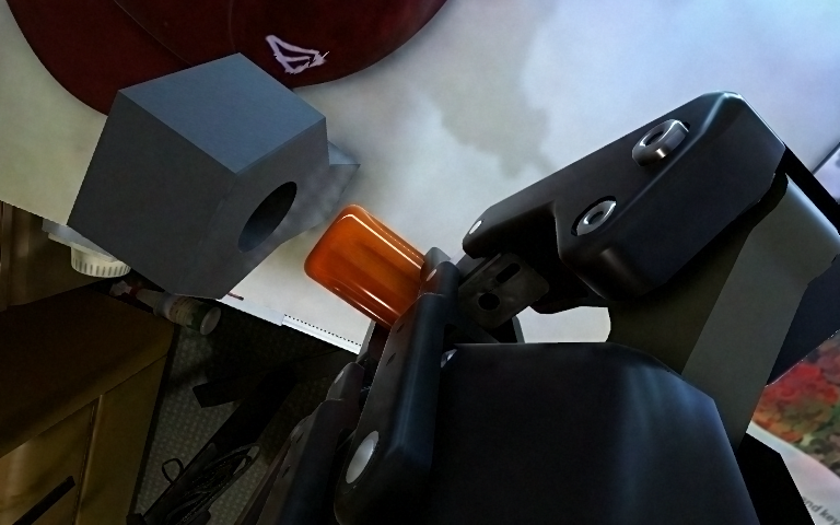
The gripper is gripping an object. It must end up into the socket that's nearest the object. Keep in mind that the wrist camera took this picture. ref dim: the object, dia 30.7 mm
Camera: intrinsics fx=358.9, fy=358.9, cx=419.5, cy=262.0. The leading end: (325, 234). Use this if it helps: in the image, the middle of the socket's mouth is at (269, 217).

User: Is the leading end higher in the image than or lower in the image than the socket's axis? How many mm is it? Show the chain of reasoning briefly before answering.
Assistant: Leading end at (325, 234), socket at (269, 217)
Gap along the axis ≈ 21.6 mm
Pushed straight in, it lands at (273, 197)
Its miss has a component of 18.5 px up in the image
Scale that way ≈ 2.79 px/mm
Offset = 18.5 / 2.79 = 6.6 mm
So: 6.6 mm higher
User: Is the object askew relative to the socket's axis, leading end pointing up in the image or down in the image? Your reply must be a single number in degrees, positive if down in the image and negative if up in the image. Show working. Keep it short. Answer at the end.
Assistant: Leading end at (325, 234)
30 mm back along its center line: (392, 282)
If it were straight, that would be at (393, 283)
The difference has a component of 0.2 px down in the image
At about 2.73 px/mm, that's 0.2 / 2.73 = 0.1 mm
Its tail end leans asin(0.1 / 30) = 0° that way
So: 0
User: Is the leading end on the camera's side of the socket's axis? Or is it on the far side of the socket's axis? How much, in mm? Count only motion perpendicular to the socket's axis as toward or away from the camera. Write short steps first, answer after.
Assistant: Leading end at (325, 234), socket at (269, 217)
Gap along the axis ≈ 21.6 mm
Pushed straight in, it lands at (273, 197)
Its miss has a component of 8.6 px towards the camera
Scale that way ≈ 0.91 px/mm
Offset = 8.6 / 0.91 = 9.5 mm
So: 9.5 mm to the camera's side
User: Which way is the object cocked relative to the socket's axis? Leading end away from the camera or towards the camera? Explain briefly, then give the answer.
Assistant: If it were straight, the object would be seen about 81° from end-on
It's seen about 88° from end-on
Its tail end leans 88 - 81 = 7° away from the camera, so its leading end points towards the camera
So: Towards
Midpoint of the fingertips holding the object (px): (423, 298)
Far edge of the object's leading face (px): (325, 235)
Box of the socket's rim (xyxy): [237, 181, 296, 252]
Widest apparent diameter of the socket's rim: 88 px
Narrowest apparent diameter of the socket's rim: 28 px
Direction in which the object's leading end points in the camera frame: [-0.78, -0.59, -0.21]
